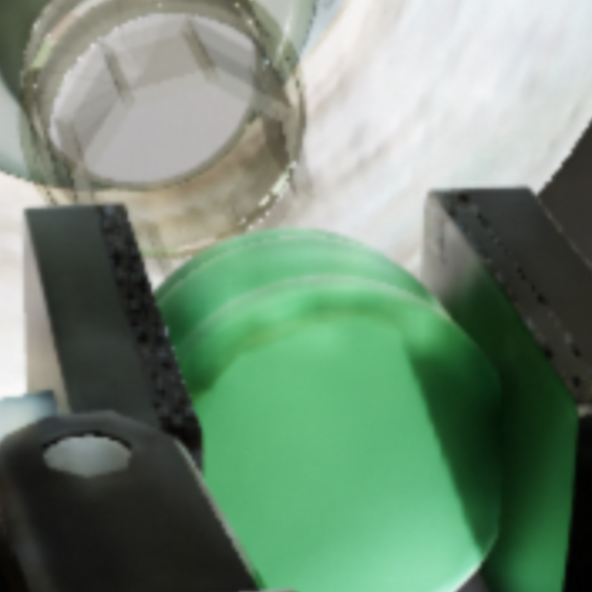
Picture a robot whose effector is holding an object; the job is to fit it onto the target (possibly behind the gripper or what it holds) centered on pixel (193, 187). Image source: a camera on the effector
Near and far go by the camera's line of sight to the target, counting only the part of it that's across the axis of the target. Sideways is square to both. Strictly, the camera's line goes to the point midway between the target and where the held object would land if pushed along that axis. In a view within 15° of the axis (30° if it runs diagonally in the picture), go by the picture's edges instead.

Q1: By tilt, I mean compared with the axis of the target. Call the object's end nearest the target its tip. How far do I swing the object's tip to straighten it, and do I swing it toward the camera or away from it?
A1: 6°, toward the camera
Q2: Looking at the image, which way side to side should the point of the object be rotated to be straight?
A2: Right
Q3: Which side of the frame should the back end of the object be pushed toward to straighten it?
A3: Left
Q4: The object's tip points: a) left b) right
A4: a
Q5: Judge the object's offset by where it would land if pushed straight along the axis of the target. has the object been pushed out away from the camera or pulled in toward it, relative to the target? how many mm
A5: pushed out away from the camera, 6.6 mm
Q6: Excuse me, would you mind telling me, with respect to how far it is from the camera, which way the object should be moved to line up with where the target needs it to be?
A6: Nearer the camera
